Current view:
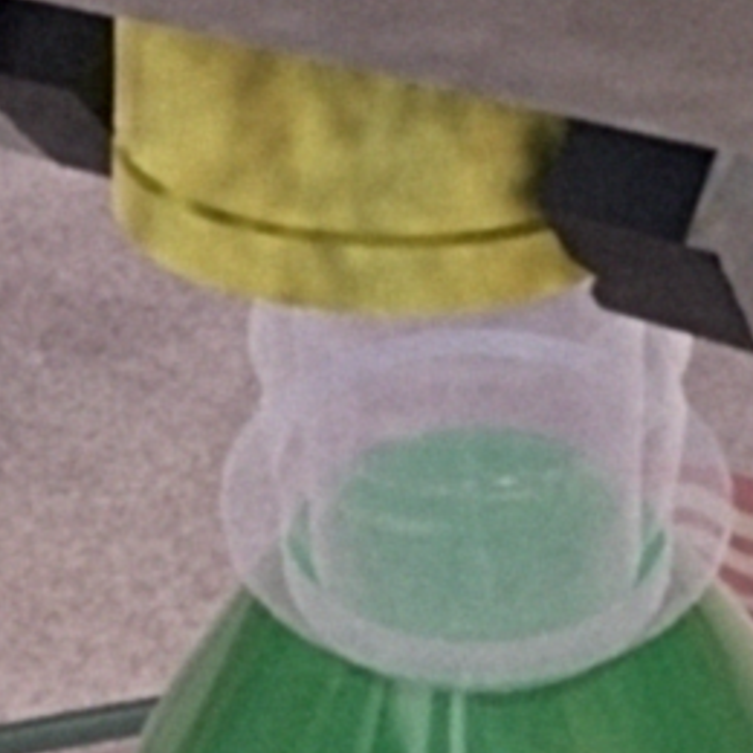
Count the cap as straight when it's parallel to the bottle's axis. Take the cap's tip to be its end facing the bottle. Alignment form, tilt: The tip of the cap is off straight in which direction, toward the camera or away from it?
The tip is off straight by 9° toward the camera.

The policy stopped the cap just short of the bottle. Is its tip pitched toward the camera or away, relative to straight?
Its tip is pitched toward the camera.

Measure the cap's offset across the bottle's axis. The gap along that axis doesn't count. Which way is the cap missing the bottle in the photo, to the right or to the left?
It's missing it to the left.

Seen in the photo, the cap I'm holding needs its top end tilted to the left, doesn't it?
Yes
